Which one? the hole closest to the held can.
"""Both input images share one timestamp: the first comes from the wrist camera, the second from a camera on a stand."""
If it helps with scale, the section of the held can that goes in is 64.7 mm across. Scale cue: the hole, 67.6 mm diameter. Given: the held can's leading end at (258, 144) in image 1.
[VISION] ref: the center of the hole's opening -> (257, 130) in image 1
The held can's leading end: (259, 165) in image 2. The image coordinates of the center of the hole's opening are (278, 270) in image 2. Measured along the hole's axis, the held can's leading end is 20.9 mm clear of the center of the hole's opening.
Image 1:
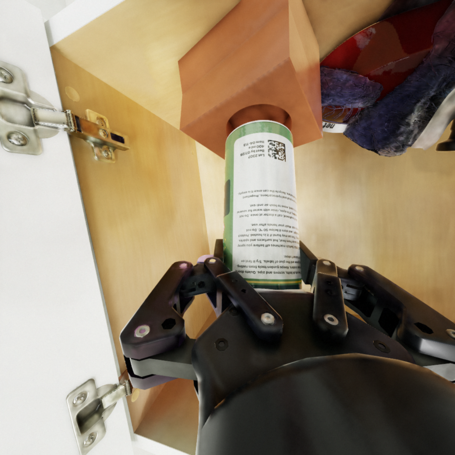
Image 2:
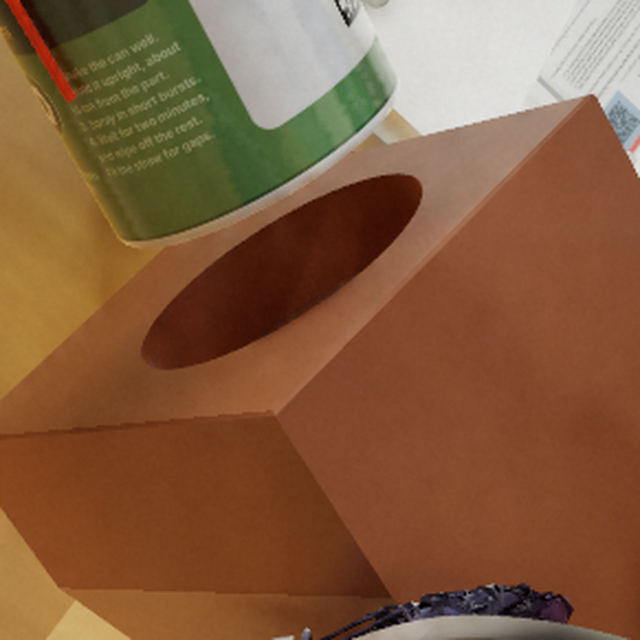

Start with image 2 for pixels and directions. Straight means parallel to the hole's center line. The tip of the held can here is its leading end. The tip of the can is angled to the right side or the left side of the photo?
It is angled to the left side.
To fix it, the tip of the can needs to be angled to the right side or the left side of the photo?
It needs to be angled to the right side.
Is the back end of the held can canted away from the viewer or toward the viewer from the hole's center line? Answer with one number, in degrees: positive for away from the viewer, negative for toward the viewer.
-1
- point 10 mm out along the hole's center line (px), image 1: (257, 139)
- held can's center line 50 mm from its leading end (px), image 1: (258, 191)
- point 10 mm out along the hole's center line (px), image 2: (253, 231)
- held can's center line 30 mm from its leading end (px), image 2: (190, 36)
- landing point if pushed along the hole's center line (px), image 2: (310, 248)
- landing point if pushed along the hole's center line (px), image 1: (258, 125)
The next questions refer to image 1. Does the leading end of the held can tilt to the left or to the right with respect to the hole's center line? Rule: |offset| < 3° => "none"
none
